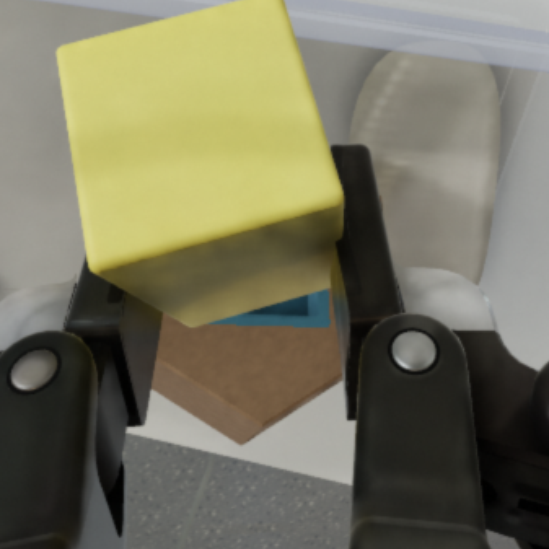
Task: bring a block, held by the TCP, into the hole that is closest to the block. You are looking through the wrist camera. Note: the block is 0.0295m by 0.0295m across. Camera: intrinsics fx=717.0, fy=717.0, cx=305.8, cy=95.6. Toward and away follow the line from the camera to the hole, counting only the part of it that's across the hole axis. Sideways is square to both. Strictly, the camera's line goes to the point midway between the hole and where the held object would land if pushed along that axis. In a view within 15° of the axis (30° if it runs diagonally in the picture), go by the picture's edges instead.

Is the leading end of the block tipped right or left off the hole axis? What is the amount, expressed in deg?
10° right
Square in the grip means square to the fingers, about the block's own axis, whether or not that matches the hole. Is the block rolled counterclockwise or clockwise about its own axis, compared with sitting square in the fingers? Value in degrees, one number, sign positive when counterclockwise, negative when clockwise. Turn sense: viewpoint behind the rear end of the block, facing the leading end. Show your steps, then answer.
Across its leading end, its midline runs from [173, 253] to [320, 211]
Square in the fingers, that would run from [172, 236] to [323, 228]
So it's rolled about 13° counterclockwise
Answer: 13
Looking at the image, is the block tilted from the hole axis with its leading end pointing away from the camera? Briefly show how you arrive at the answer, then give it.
Leading end at [247, 232]
50 mm back along its center line: [205, 146]
If it were straight, that would be at [309, 93]
The difference has a component of 82.9 px towards the camera
At about 6.23 px/mm, that's 82.9 / 6.23 = 13.3 mm
Its rear end leans asin(13.3 / 50) = 15° that way, so its leading end points away from the camera
Answer: yes
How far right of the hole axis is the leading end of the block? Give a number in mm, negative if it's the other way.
-5.6
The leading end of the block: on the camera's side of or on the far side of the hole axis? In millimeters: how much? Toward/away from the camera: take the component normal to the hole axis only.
29.8 mm to the camera's side
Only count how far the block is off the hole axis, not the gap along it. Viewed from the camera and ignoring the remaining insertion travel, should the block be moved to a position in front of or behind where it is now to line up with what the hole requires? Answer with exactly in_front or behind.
behind
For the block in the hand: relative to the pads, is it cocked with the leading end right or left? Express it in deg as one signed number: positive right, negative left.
2
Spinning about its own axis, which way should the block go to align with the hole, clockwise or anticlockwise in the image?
It should go clockwise.
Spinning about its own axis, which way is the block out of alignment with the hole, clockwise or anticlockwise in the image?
It's out anticlockwise.
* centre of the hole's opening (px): [261, 257]
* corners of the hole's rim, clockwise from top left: [206, 201], [314, 208], [319, 316], [202, 312]
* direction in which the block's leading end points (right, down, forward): [0.04, 0.40, 0.92]
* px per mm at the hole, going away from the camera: 3.1
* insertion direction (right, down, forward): [-0.24, 0.54, 0.81]
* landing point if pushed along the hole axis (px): [200, 338]
